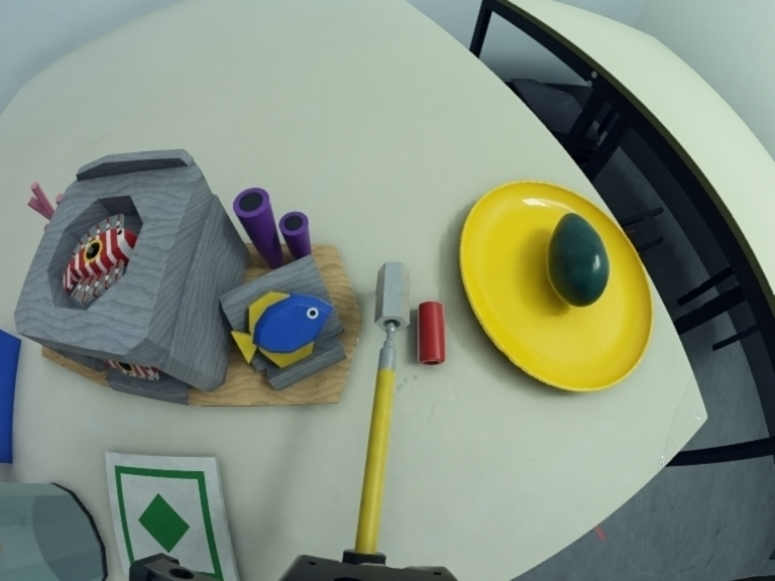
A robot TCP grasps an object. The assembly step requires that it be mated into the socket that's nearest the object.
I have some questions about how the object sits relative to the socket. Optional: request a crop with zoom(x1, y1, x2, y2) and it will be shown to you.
zoom(330, 280, 440, 390)
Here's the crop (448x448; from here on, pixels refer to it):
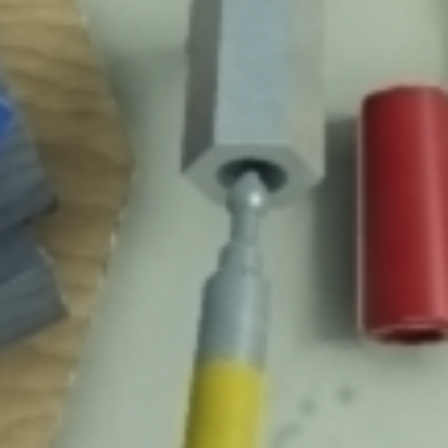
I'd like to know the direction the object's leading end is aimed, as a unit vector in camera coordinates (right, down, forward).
[0.10, -0.78, 0.61]
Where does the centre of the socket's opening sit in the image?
(251, 177)
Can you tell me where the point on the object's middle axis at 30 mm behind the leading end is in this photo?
(228, 375)
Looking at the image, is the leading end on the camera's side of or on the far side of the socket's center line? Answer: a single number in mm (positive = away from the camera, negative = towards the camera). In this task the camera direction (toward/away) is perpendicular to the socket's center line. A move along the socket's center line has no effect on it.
-10.9
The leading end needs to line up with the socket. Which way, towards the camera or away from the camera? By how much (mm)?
Away, 10.9 mm
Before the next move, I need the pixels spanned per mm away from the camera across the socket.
3.6
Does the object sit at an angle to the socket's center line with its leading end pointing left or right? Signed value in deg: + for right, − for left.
3
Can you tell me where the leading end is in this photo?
(251, 174)
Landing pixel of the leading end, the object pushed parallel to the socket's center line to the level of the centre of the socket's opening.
(252, 136)
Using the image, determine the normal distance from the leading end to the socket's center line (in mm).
10.9 mm
